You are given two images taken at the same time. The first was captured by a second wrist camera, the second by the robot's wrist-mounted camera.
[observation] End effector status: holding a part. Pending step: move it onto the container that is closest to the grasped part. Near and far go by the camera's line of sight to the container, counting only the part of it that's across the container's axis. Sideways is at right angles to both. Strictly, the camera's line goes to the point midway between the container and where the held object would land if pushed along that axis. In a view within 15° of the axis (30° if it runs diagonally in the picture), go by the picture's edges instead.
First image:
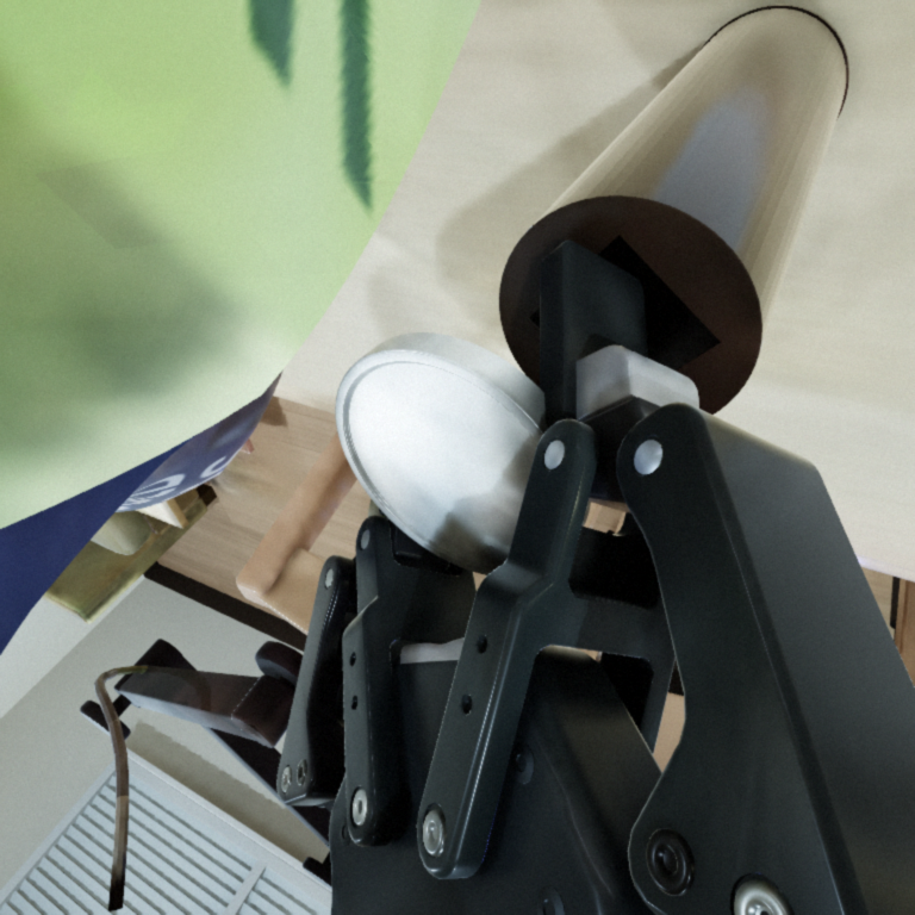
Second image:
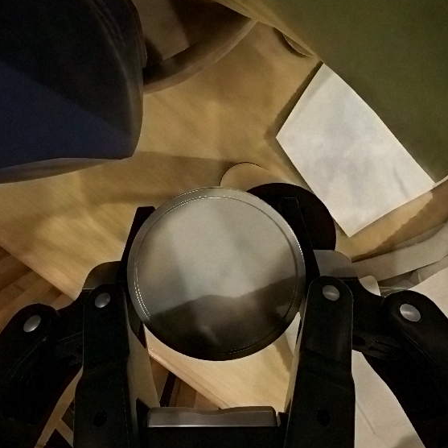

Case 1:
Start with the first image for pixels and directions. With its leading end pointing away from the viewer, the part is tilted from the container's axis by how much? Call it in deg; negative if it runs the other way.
1

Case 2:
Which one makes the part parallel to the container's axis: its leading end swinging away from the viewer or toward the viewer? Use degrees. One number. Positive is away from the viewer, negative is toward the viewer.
-1

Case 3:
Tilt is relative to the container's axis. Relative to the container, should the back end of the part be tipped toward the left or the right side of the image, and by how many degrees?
Toward the right side, 4 degrees

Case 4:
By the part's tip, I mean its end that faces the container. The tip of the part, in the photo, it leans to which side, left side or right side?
right

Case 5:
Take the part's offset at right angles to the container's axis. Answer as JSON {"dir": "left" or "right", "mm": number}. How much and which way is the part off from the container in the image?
{"dir": "left", "mm": 11.8}

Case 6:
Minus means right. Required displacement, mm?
-11.8 mm

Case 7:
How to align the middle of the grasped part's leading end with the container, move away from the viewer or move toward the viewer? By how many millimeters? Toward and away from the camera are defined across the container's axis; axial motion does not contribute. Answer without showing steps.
23.7 mm toward
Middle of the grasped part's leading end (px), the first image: (463, 455)
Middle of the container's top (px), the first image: (617, 329)
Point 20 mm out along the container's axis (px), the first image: (584, 384)
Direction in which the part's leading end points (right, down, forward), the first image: [0.53, -0.59, 0.62]
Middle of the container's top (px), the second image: (275, 242)
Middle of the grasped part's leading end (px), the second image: (216, 269)
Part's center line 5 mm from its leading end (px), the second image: (215, 275)
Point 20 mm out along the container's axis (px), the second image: (286, 260)
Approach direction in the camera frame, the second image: [0.02, -0.17, 0.98]
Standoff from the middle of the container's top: 31.2 mm
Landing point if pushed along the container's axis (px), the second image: (217, 238)
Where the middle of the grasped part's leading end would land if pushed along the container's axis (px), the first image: (524, 371)
